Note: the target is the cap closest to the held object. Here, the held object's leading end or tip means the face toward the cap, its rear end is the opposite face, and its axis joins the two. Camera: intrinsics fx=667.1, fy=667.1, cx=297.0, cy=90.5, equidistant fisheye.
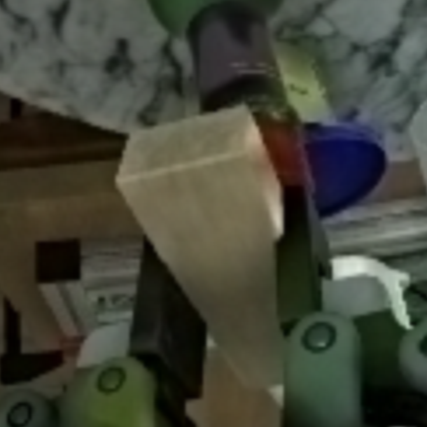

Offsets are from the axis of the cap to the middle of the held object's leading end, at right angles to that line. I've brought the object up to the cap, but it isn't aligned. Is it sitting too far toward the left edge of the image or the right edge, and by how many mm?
The left edge, 7.3 mm
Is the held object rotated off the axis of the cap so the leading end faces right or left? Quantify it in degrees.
Right, 9°
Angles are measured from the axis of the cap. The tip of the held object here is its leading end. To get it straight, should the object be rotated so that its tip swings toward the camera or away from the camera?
Toward the camera
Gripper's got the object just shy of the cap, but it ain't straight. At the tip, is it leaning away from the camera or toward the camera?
Away
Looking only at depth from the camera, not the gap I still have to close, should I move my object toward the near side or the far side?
Toward the far side.
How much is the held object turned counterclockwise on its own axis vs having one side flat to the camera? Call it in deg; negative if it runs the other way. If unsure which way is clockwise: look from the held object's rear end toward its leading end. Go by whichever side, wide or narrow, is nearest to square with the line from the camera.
19
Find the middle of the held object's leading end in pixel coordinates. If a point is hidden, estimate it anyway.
[247, 243]
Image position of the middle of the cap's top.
[268, 201]
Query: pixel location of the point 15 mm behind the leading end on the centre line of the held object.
[246, 295]
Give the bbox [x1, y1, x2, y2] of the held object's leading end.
[128, 99, 338, 343]
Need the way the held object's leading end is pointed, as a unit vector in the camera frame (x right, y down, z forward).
[-0.04, -0.55, 0.83]
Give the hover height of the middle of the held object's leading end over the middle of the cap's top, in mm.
12.5 mm
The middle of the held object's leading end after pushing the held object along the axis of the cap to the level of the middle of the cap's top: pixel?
[237, 198]
